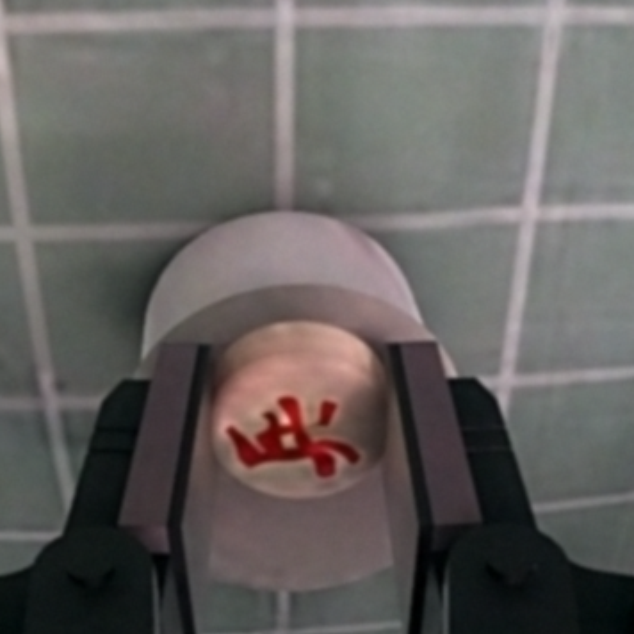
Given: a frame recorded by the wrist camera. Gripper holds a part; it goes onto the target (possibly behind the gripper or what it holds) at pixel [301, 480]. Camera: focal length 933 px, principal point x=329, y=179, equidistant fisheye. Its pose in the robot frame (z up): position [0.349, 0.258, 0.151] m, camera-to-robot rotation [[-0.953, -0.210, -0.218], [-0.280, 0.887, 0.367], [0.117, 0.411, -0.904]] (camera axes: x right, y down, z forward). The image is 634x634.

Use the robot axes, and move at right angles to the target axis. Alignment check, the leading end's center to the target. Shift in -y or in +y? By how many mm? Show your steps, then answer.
Move right ≈ -1.7 mm, along [-0.93, -0.37, 0.00]
Move away from the camera ≈ 18.9 mm, along [-0.37, 0.93, 0.00]
y: -1.7 × -0.37 + 18.9 × 0.93 = 18.2 mm
Answer: +y, 18.2 mm
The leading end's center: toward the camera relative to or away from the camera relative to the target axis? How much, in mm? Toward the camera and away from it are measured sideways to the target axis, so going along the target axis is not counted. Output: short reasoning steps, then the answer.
Leading end at x=299, y=390, target at x=301, y=480
Gap along the axis ≈ 1.7 mm
Pushed straight on, it lands at x=298, y=383
Its miss has a component of 96.9 px toward the camera
Scale that way ≈ 5.11 px/mm
Offset = 96.9 / 5.11 = 19.0 mm
Answer: Toward, 19.0 mm
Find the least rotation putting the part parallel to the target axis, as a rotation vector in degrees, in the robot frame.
[2, -4, 0]
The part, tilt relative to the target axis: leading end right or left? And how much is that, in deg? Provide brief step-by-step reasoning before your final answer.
Leading end at x=299, y=390
10 mm back along its center line: x=299, y=436
If it were straight, that would be at x=306, y=435
The difference has a component of 6.3 px left
At about 7.59 px/mm, that's 6.3 / 7.59 = 0.8 mm
Its rear end leans asin(0.8 / 10) = 5° that way, so its leading end points right
Answer: Right, 5°
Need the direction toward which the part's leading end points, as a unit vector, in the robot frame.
[-0.08, -0.03, -1.00]
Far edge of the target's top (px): x=318, y=592
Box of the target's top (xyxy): [122, 334, 475, 593]
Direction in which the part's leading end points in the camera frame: [-0.03, -0.42, 0.91]
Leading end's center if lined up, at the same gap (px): x=302, y=487
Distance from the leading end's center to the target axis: 19.0 mm
